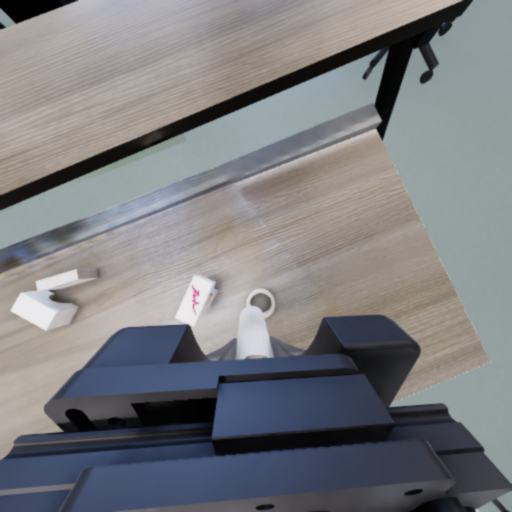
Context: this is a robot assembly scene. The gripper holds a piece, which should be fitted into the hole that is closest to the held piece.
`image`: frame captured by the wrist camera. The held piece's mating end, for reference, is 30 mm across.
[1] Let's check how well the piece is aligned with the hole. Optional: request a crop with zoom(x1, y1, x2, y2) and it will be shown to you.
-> zoom(200, 280, 310, 390)
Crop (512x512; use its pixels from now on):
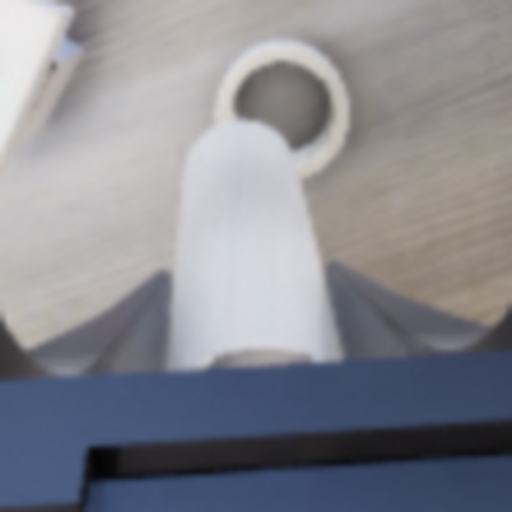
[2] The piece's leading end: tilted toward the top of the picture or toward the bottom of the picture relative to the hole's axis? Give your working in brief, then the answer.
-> Leading end at (240, 175)
50 mm back along its center line: (247, 283)
If it were straight, that would be at (229, 251)
The difference has a component of 32.8 px toward the bottom of the picture
At about 5.16 px/mm, that's 32.8 / 5.16 = 6.4 mm
Its rear end leans asin(6.4 / 50) = 7° that way, so its leading end points toward the top of the picture
Answer: up
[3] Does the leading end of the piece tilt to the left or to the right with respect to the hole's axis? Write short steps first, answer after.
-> Leading end at (240, 175)
50 mm back along its center line: (247, 283)
If it were straight, that would be at (229, 251)
The difference has a component of 18.1 px to the right
At about 4.98 px/mm, that's 18.1 / 4.98 = 3.6 mm
Its rear end leans asin(3.6 / 50) = 4° that way, so its leading end points to the left
Answer: left
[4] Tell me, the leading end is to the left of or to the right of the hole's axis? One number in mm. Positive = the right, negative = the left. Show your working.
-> Leading end at (240, 175), hole at (282, 113)
Gap along the axis ≈ 37.2 mm
Pushed straight in, it lands at (245, 139)
Its miss has a component of 36.6 px to the left
Scale that way ≈ 3.16 px/mm
Offset = 36.6 / 3.16 = 11.6 mm
Answer: -11.6
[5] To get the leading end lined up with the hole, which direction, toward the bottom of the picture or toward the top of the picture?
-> up
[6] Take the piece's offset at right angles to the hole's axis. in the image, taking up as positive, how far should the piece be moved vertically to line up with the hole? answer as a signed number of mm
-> +8.1 mm
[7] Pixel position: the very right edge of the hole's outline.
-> (335, 113)
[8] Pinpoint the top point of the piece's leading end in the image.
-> (241, 119)
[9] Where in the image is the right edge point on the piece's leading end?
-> (296, 173)
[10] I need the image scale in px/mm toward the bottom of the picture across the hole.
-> 3.2
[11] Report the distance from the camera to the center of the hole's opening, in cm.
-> 24.9 cm
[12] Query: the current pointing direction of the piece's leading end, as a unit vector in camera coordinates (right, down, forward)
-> [-0.05, -0.05, 1.00]
